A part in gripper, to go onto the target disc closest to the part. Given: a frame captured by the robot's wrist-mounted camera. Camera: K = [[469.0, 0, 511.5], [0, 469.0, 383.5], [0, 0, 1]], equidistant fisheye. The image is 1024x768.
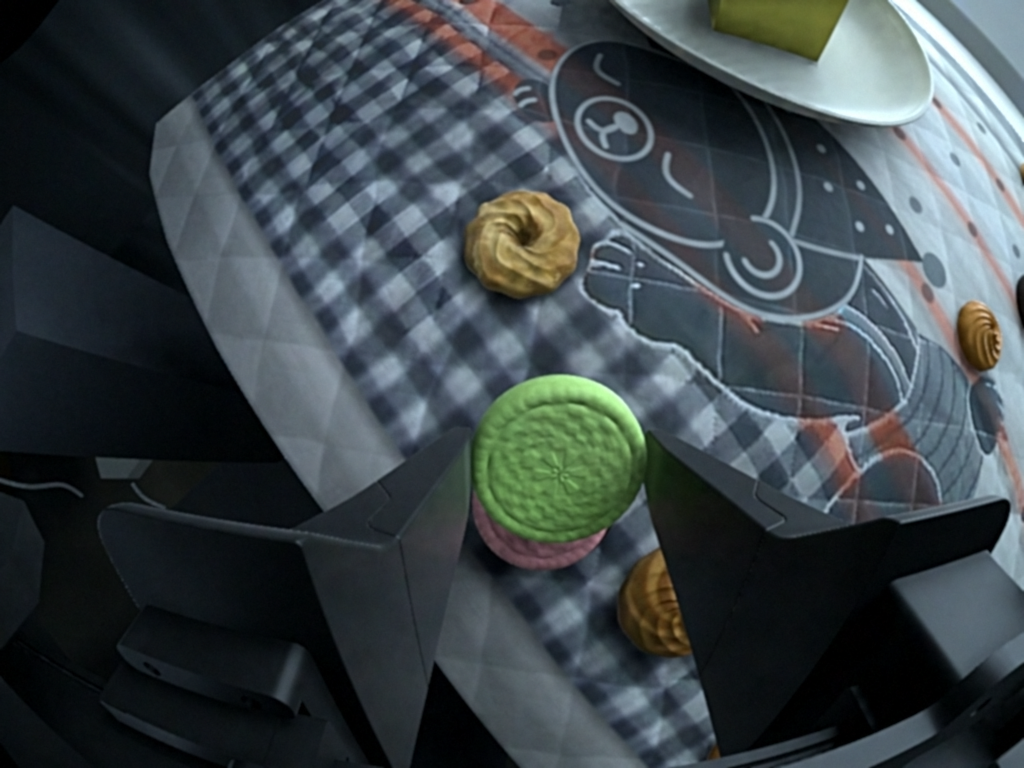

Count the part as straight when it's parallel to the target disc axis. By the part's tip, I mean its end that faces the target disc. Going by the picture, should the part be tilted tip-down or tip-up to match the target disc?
tip-down
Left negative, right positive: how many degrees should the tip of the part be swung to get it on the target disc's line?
3°
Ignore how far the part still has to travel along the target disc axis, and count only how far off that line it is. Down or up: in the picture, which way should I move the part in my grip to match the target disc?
down
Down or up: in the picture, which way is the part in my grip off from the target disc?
up
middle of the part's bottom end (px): [556, 454]
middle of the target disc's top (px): [542, 503]
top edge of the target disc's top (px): [542, 433]
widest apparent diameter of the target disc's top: 139 px
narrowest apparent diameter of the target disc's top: 136 px
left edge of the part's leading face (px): [472, 456]
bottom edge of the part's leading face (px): [553, 524]
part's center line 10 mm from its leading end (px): [560, 473]
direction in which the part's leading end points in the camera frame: [0.01, -0.29, 0.96]
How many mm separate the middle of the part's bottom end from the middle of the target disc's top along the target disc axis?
Can't tell exactly when looking along the axis: probably 5 to 19 mm. A look from the side would settle it.
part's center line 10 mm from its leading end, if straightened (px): [558, 454]
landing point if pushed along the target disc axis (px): [555, 454]
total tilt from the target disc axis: 26 degrees
